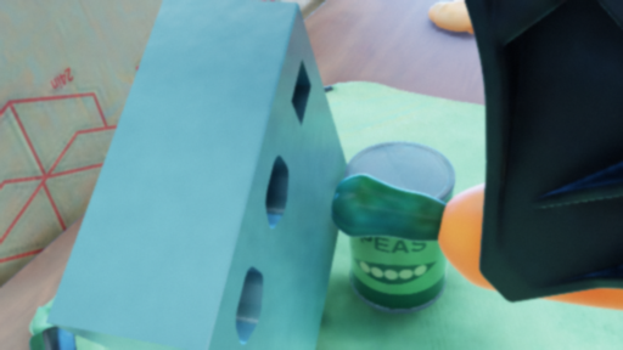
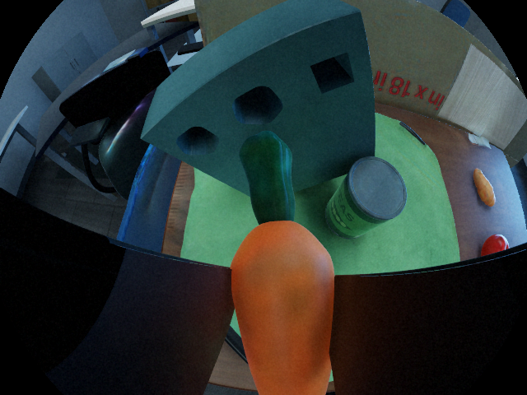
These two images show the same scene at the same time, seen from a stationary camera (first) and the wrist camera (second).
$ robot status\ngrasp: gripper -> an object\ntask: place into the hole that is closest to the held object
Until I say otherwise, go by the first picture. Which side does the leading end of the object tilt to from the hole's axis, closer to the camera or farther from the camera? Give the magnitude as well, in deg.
2° closer

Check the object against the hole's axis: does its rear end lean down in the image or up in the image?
down

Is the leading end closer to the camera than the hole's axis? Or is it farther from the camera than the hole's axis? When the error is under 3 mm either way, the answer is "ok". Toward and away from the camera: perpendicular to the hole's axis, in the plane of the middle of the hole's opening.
ok
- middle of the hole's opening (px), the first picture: (277, 191)
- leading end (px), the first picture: (334, 200)
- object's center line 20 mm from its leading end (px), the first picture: (405, 214)
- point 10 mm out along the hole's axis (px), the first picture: (311, 195)
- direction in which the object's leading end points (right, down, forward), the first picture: [-0.96, -0.18, 0.22]
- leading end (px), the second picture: (262, 138)
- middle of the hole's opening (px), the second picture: (258, 107)
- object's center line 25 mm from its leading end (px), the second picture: (272, 207)
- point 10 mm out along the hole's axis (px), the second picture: (261, 124)
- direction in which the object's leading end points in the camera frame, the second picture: [-0.13, -0.94, 0.32]
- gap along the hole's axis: 16.9 mm
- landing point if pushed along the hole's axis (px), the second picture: (256, 108)
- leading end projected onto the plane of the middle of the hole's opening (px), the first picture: (277, 193)
